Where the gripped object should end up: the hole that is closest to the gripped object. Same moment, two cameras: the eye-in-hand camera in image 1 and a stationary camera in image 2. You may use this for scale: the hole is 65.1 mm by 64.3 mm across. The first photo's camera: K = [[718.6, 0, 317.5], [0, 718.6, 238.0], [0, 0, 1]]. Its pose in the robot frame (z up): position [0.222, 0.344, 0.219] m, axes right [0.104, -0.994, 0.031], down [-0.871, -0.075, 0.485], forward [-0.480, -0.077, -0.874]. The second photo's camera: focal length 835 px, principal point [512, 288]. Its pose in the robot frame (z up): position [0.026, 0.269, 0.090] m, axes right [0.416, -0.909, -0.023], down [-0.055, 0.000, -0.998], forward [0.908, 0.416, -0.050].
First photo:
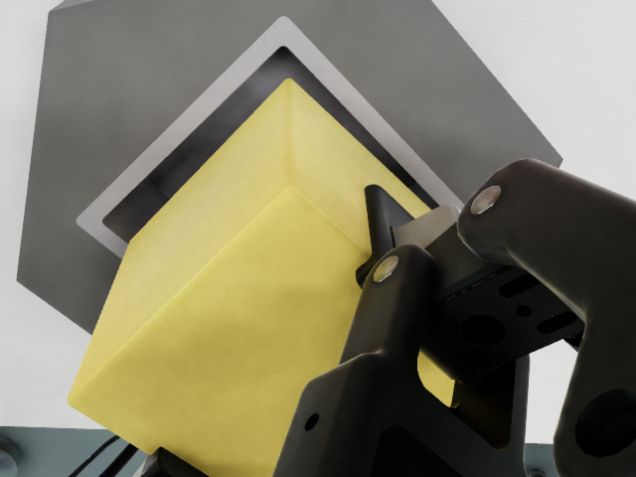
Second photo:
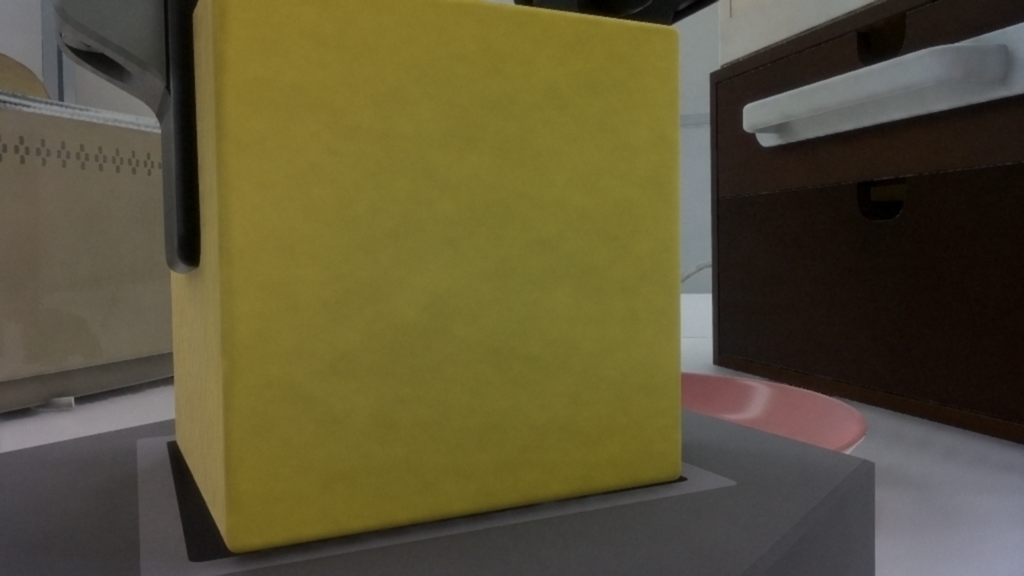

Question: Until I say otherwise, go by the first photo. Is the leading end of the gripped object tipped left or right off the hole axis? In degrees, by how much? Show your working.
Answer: Leading end at [292, 235]
50 mm back along its center line: [294, 356]
If it were straight, that would be at [292, 358]
The difference has a component of 1.8 px right
At about 5.09 px/mm, that's 1.8 / 5.09 = 0.4 mm
Its rear end leans asin(0.4 / 50) = 0° that way
Answer: 0°

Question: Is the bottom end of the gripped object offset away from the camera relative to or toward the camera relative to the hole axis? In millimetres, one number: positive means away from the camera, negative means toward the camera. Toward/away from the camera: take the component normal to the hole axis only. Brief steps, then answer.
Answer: The first photo: leading end at [292, 235], hole at [280, 223]
The second photo: leading end at [404, 461], hole at [397, 458]
Let g be the gap along the axis, d the offset away from the first photo's camera, and s the offset to the right in the first photo
s ≈ 3.1 mm
In the first photo it looks 3.2 mm out along the axis: 0.47 g + 0.88 d - 0.02 s = 3.2
In the second photo it looks -0.5 mm out along the axis: 0.97 g - 0.21 d - 0.12 s = -0.5
Solving: g = 0.6 mm, d = 3.4 mm
Answer: 3.4

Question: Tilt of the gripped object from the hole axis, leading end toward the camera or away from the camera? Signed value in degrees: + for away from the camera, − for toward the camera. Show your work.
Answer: If it were straight, the gripped object would be seen about 29° from end-on
It's seen about 28° from end-on
Its rear end leans 29 - 28 = 1° toward the camera, so its leading end points away from the camera
Answer: 1

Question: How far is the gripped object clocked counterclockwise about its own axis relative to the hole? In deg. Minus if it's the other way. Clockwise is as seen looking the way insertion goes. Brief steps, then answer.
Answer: Across its leading end, its midline runs from [204, 162] to [371, 301]
Matched to the hole, that would run from [207, 159] to [367, 304]
So it's rolled about 2° counterclockwise
Answer: 2

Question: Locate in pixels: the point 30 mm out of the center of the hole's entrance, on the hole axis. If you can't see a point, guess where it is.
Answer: [278, 287]

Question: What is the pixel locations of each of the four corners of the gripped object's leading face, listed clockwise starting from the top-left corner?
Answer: [288, 74], [454, 230], [295, 365], [128, 241]

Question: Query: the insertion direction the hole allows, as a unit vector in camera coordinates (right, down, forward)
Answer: [-0.03, -0.49, 0.87]

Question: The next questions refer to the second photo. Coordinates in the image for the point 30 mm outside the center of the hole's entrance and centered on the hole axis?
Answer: [391, 267]

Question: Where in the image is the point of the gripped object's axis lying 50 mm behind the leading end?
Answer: [398, 130]

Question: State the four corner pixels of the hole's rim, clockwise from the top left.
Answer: [166, 441], [503, 404], [692, 480], [189, 564]

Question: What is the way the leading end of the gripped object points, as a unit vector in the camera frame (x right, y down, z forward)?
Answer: [0.01, 1.00, 0.04]

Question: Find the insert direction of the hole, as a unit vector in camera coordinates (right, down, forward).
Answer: [0.02, 1.00, 0.05]

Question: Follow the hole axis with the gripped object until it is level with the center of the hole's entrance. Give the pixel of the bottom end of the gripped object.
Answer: [404, 465]

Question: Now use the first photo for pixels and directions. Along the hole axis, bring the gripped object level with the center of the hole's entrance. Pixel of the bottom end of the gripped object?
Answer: [292, 234]
